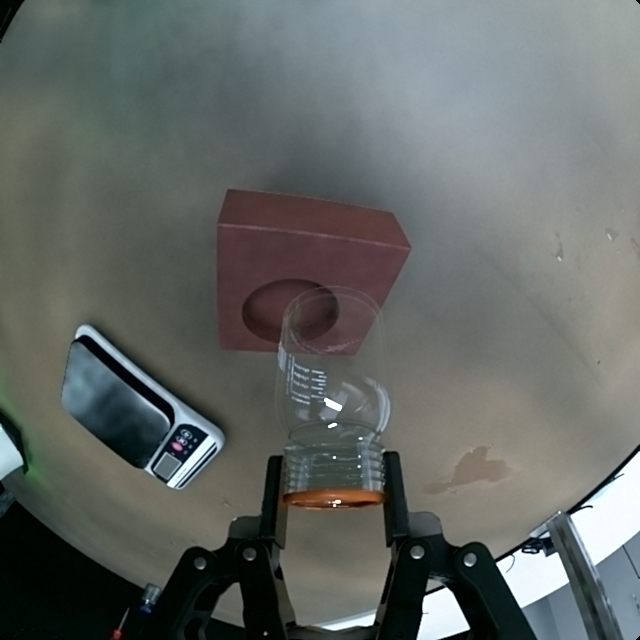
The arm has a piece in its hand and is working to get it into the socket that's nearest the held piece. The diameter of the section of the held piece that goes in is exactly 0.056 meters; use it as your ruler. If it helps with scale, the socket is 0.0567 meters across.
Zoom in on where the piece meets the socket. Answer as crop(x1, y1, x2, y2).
crop(180, 270, 530, 620)
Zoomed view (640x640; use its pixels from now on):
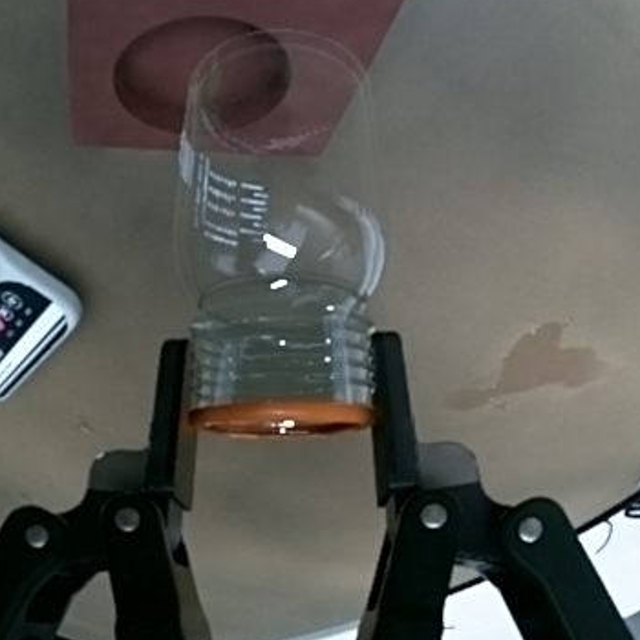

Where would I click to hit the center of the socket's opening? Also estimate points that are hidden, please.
(202, 82)

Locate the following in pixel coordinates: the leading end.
(279, 88)

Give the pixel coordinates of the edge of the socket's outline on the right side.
(291, 72)

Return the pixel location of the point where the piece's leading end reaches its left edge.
(194, 91)

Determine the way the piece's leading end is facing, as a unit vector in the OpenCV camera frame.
[0.01, -0.76, 0.65]

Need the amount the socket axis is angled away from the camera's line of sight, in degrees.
49

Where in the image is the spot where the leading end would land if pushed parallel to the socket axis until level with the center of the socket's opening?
(277, 76)

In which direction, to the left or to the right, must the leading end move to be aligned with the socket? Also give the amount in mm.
24 mm left

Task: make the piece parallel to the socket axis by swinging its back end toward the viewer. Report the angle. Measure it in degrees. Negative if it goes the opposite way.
-1

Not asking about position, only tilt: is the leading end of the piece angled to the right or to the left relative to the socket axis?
right

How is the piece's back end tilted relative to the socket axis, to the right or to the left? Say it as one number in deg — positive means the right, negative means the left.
-7
